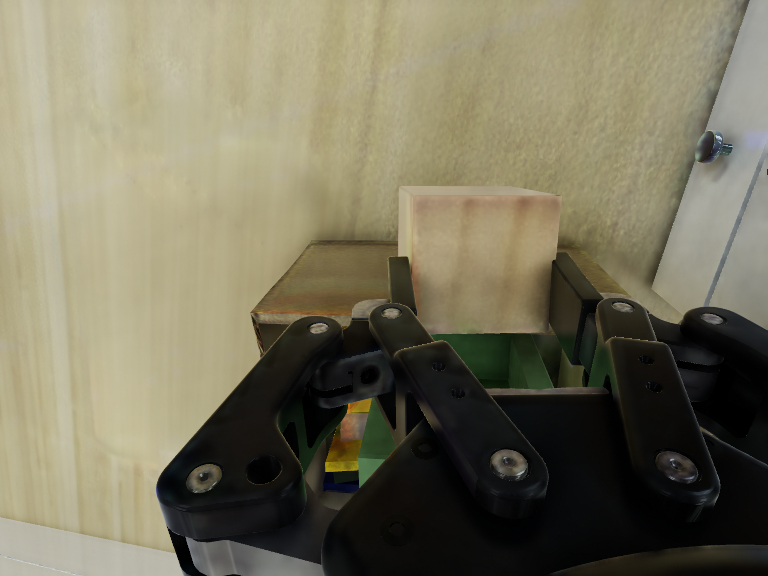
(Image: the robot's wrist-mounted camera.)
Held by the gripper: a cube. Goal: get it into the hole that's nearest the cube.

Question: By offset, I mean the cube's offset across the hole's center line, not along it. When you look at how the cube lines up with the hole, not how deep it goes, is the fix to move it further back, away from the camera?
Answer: Yes
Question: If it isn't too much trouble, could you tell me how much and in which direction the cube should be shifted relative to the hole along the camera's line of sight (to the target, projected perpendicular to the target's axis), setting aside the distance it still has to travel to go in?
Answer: 11.7 mm away from the camera
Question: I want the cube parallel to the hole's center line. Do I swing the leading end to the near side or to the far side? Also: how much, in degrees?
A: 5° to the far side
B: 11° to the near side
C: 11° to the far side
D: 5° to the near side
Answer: A
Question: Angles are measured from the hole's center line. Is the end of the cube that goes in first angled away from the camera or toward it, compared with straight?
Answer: toward
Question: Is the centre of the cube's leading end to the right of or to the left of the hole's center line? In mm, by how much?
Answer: 0.1 mm left
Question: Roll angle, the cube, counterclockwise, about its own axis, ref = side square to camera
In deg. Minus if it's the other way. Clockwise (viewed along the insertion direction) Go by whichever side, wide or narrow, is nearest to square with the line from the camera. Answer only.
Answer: 13
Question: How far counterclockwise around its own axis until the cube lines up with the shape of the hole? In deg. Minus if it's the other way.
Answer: -9
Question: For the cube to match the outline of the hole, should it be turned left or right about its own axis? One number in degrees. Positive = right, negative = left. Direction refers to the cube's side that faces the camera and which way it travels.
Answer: -9
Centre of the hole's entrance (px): (462, 360)
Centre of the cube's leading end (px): (464, 310)
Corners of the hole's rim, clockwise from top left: (408, 332), (511, 336), (531, 396), (400, 390)
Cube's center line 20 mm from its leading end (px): (466, 260)
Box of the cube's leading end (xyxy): [397, 292, 549, 335]
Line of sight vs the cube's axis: 73°
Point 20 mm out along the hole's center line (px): (464, 317)
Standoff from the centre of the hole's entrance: 27.7 mm
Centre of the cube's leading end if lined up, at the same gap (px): (464, 300)
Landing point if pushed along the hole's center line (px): (461, 373)
